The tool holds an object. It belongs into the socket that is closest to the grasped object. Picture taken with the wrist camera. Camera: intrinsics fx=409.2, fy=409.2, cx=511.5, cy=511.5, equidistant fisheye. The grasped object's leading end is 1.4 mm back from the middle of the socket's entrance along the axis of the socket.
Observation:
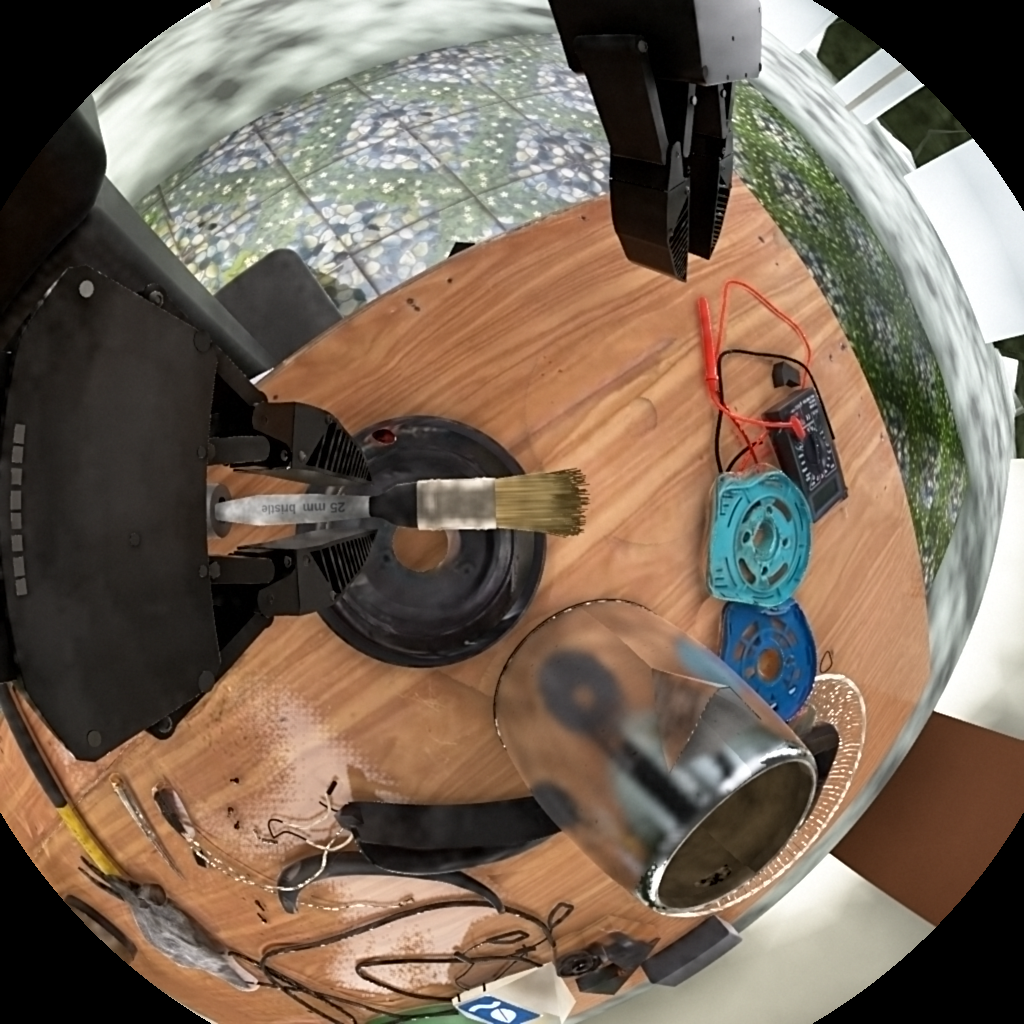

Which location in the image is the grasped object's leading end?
(218, 511)
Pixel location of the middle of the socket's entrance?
(222, 510)
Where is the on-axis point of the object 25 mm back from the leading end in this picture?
(252, 510)
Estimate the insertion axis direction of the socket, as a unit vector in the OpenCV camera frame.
[-0.98, 0.02, -0.21]
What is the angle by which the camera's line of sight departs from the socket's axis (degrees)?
61°
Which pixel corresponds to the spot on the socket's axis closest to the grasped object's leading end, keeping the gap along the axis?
(224, 510)
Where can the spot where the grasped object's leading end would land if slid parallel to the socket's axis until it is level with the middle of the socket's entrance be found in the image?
(216, 511)
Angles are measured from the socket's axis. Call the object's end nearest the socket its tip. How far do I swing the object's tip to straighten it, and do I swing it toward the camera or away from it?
14°, toward the camera
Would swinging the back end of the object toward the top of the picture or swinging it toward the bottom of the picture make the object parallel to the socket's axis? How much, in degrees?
down, 1°
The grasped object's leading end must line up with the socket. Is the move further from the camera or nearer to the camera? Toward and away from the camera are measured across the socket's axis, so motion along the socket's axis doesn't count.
further
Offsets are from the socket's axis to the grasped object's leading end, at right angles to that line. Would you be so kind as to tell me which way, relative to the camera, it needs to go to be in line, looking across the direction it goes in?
Away from the camera
